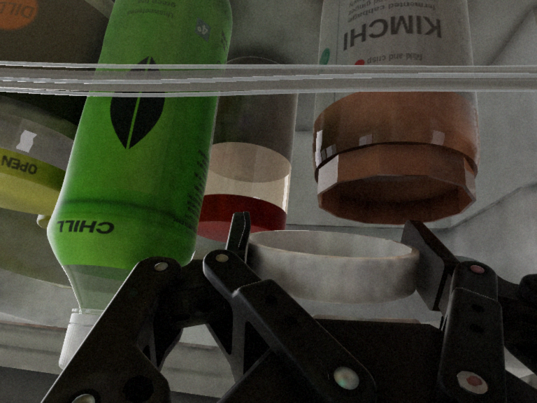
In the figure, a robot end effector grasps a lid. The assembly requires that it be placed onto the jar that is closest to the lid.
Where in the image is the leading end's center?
[327, 241]
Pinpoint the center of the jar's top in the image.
[390, 204]
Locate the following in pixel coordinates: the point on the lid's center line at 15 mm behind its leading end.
[325, 275]
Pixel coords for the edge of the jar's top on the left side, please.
[316, 202]
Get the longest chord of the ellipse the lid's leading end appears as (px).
177 px
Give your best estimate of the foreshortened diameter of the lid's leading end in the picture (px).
26 px
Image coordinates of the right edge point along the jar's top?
[473, 205]
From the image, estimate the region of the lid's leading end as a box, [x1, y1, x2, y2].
[243, 229, 419, 259]
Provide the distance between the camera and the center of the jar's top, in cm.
17.0 cm
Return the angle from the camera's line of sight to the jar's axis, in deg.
70.3°
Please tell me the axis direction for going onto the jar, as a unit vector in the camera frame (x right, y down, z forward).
[0.10, -0.94, 0.33]
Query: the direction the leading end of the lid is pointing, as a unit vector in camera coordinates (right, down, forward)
[0.05, -1.00, -0.04]
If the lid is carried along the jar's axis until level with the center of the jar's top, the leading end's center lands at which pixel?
[330, 198]
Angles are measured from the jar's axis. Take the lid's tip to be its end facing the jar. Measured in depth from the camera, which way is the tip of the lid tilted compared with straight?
Toward the camera
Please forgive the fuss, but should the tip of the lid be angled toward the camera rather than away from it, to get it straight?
No
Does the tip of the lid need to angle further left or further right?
Further left
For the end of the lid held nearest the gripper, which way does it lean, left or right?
left
